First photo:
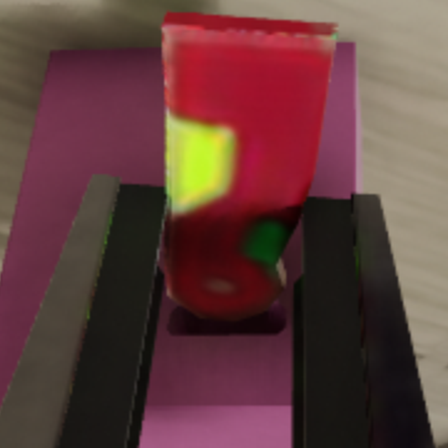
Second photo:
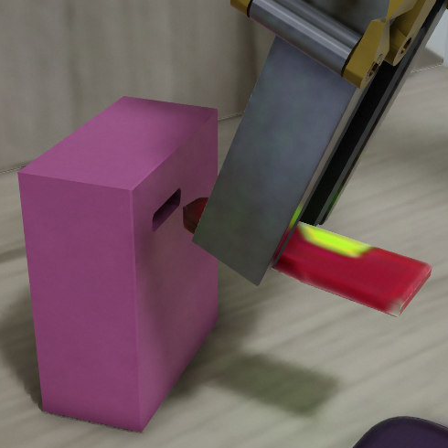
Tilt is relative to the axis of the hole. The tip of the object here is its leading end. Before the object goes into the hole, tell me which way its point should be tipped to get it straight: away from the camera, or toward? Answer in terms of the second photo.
Toward
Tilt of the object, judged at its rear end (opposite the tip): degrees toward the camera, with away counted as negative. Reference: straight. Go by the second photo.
6°
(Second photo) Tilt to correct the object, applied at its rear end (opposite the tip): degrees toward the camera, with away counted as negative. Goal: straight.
-6°
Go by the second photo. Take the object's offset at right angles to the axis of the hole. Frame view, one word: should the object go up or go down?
down
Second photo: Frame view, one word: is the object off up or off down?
up
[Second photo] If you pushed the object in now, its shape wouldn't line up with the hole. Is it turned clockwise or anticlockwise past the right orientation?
It's turned anticlockwise past it.
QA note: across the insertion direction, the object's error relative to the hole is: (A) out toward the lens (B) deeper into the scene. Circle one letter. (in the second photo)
A
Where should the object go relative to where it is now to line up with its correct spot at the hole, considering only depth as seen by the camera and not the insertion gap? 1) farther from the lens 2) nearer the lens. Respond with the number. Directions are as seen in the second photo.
1
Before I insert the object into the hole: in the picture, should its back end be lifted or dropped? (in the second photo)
Lifted
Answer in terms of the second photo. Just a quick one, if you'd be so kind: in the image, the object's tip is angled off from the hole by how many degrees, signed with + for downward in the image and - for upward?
-9°
